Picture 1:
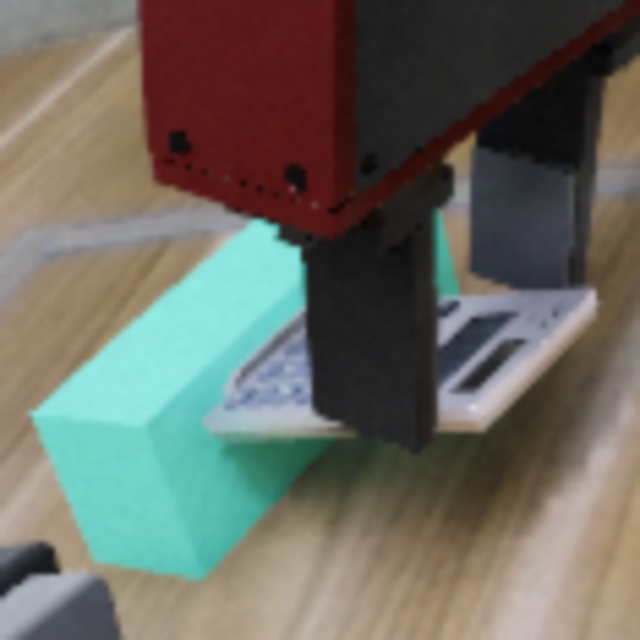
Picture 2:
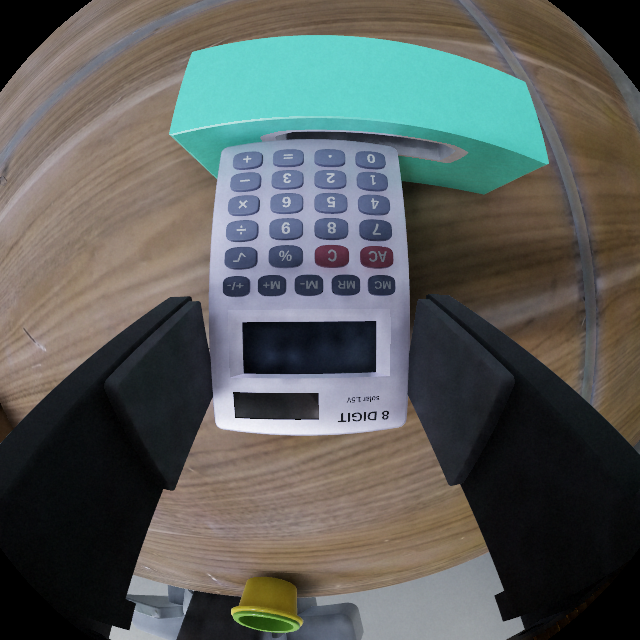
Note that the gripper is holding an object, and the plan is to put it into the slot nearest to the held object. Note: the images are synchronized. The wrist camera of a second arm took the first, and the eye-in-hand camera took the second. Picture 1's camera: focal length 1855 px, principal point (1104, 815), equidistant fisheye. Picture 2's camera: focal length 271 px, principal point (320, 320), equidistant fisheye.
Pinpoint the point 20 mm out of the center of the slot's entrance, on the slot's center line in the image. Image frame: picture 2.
(370, 198)
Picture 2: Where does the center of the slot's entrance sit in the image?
(368, 143)
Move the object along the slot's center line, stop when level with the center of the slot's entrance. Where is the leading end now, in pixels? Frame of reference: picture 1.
(262, 372)
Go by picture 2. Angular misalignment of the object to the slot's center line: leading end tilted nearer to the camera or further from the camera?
further
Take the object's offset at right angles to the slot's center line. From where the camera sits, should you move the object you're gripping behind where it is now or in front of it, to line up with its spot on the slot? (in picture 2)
Behind
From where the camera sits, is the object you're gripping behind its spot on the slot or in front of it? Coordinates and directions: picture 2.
In front
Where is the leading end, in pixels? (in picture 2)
(309, 143)
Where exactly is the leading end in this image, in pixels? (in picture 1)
(267, 373)
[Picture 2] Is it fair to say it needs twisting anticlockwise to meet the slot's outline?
Yes
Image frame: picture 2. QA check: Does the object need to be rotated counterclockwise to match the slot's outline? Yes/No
Yes
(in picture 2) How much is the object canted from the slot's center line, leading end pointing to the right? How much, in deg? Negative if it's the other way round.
-1
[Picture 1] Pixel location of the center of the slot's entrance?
(306, 335)
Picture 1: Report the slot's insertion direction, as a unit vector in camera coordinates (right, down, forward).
[-0.96, -0.19, 0.23]
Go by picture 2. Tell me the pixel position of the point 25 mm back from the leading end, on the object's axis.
(308, 213)
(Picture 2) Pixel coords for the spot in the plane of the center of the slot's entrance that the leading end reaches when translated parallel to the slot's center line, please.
(309, 139)
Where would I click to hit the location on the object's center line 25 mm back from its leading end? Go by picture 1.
(340, 367)
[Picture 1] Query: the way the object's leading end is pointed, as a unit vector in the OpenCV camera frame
[-0.95, -0.08, 0.31]
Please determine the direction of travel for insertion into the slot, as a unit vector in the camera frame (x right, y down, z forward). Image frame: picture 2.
[0.01, -0.99, -0.14]
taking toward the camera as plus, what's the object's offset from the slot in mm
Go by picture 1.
+16 mm
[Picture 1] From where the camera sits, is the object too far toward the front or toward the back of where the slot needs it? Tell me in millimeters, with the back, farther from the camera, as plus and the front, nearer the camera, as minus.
-16 mm
